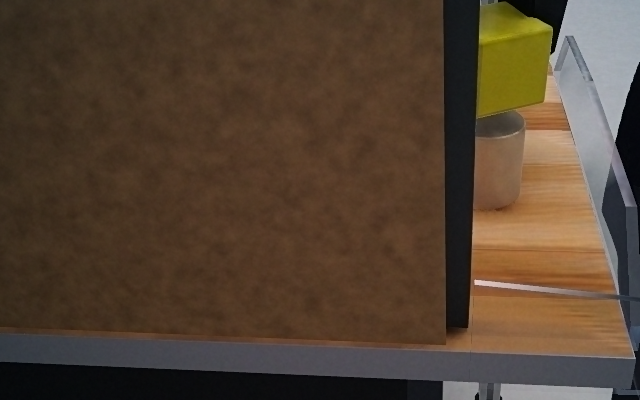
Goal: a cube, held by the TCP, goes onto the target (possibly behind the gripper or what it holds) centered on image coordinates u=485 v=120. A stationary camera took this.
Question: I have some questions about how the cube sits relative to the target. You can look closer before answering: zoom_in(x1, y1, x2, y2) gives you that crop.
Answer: zoom_in(360, 0, 570, 210)
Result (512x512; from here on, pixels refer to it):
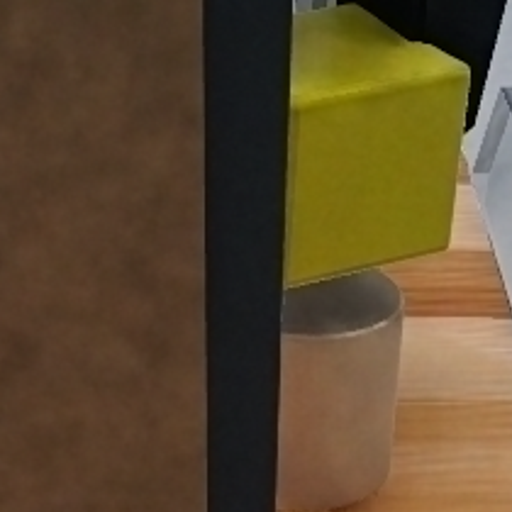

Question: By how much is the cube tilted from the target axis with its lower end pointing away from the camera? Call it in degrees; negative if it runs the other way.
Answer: +1.0

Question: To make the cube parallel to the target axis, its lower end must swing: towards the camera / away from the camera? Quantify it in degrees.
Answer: Towards, 1.0 degrees

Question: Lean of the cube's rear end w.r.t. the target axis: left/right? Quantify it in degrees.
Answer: Right, 0.9 degrees

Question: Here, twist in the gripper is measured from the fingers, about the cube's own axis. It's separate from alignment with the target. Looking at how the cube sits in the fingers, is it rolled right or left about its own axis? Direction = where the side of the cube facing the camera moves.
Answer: Right

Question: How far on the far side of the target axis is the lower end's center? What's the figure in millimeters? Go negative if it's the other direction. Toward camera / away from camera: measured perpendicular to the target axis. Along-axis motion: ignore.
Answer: 0.0
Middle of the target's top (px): [306, 292]
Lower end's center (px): [310, 233]
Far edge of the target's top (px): [308, 251]
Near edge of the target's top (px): [303, 336]
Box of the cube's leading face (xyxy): [173, 178, 452, 295]
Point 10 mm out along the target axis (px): [310, 231]
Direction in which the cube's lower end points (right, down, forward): [0.03, 0.85, 0.53]
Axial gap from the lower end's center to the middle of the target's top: 9.6 mm
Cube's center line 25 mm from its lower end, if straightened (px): [320, 71]
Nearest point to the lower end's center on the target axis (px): [310, 233]
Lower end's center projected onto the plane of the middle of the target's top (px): [306, 292]
